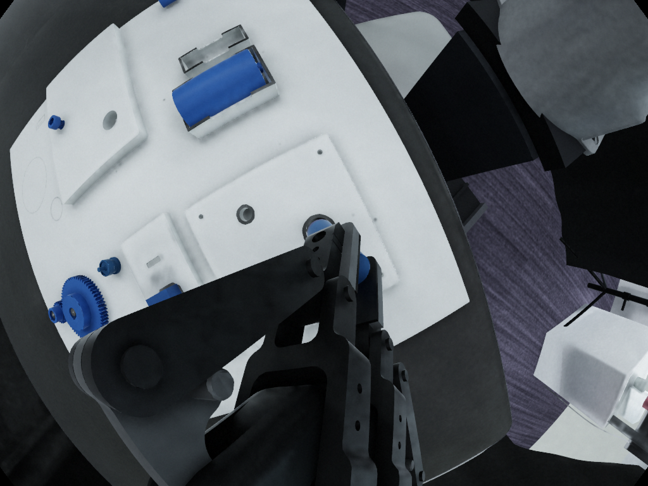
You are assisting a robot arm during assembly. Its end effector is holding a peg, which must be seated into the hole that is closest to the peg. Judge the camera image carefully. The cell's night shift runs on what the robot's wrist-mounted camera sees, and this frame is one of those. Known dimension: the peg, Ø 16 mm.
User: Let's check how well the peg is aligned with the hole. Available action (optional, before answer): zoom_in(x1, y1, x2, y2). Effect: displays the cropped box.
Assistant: zoom_in(270, 170, 370, 270)
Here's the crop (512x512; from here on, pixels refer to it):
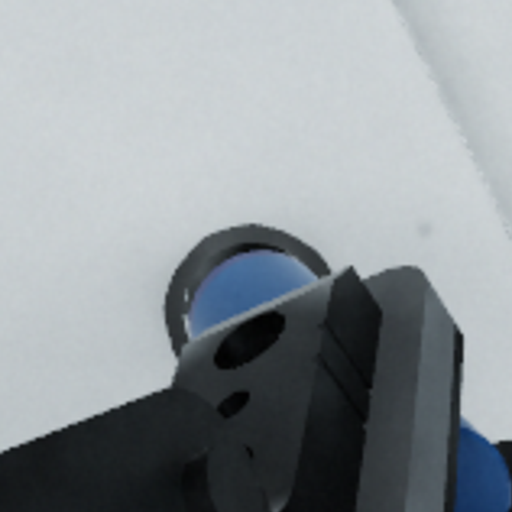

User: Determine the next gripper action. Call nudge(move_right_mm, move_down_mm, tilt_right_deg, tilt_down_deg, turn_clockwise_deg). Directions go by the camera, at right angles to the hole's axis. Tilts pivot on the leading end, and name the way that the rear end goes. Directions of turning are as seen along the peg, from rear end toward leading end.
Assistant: nudge(-0.2, 0.2, -15, -16, 0)

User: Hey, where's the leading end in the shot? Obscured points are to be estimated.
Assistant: (256, 316)

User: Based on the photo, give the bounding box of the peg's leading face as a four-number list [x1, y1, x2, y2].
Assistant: [188, 249, 322, 381]

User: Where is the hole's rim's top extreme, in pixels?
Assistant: (252, 242)

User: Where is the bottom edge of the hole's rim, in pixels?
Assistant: (252, 380)

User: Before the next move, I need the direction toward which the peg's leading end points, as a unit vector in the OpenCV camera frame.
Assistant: [-0.29, -0.36, 0.88]

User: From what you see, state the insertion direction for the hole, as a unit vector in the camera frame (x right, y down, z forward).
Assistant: [-0.03, -0.09, 1.00]

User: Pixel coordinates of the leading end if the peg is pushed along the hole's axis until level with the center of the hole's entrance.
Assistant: (253, 309)

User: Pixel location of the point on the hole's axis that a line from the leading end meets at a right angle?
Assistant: (254, 318)
